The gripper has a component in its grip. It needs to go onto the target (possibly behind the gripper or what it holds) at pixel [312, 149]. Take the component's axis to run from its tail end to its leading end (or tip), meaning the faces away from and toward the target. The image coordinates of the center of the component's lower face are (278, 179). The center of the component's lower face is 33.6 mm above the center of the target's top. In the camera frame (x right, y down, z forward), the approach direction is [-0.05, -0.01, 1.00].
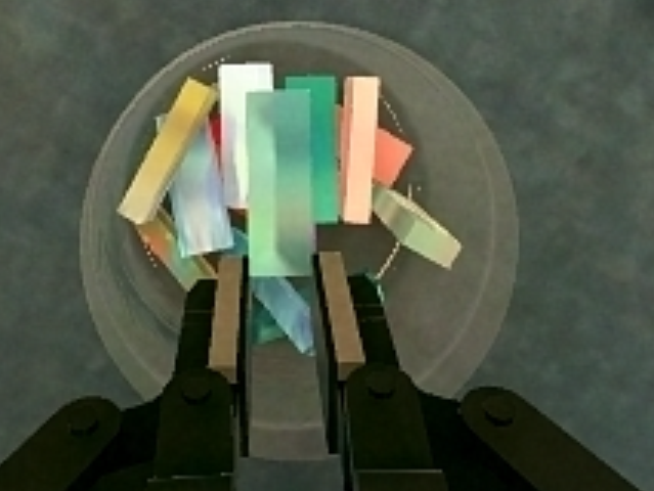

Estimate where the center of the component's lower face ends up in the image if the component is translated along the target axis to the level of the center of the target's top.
(268, 162)

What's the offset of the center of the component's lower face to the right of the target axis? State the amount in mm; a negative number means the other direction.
-12.5

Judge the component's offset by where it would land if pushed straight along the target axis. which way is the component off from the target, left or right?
left

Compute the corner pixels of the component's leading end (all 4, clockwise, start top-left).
(246, 91), (307, 90), (310, 268), (248, 269)

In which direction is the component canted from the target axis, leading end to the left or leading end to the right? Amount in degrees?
Hard to tell from this view: somewhere between 8° left and 20° right. A closer look or another angle would help.

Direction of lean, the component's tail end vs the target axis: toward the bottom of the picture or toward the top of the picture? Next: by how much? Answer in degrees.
Unclear from this view: probably between 22° up and 6° down. A closer look or another angle would help.

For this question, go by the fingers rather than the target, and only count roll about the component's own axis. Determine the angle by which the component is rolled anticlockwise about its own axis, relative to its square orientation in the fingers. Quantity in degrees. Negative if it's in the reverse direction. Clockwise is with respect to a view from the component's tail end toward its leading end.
-1

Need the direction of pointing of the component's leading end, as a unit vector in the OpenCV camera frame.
[-0.03, 0.03, 1.00]

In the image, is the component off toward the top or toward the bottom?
Bottom

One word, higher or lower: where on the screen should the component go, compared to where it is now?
higher

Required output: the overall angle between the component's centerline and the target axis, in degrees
3°
